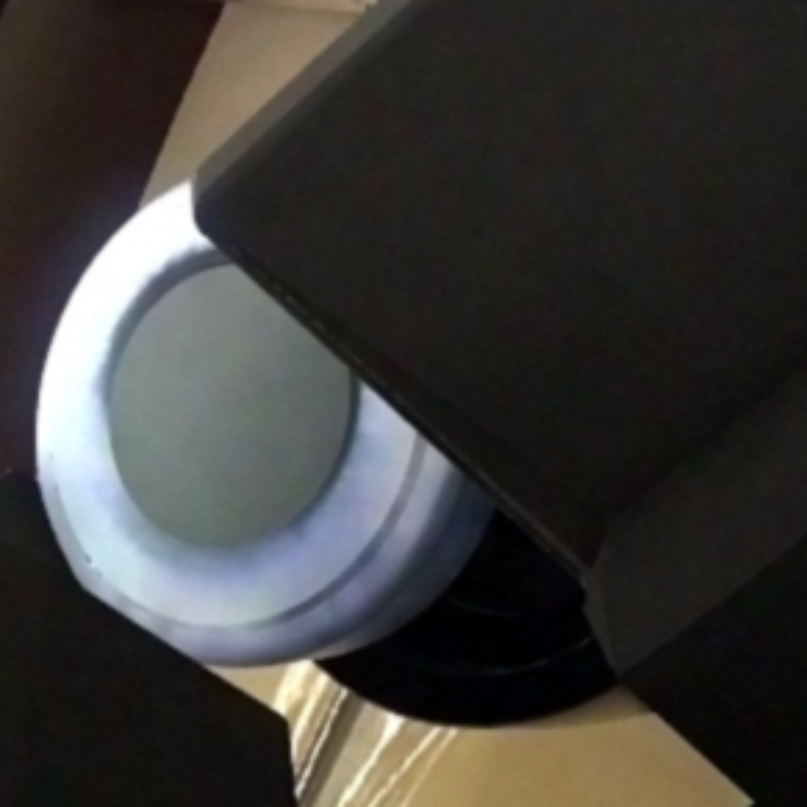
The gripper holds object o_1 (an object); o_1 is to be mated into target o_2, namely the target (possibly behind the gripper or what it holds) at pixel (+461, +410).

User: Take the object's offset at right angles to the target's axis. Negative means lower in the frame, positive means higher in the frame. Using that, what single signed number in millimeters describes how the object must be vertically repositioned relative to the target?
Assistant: +7 mm

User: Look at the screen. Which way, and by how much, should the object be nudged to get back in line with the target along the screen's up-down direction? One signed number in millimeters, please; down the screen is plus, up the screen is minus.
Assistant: -7 mm

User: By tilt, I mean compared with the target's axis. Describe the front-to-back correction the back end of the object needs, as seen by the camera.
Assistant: Leaning away from the camera

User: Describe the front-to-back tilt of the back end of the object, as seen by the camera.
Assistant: Leaning toward the camera

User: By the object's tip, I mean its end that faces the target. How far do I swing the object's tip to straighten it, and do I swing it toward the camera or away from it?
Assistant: 10°, toward the camera

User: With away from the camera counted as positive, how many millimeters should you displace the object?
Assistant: -21 mm

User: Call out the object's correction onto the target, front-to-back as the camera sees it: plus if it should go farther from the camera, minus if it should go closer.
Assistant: -21 mm
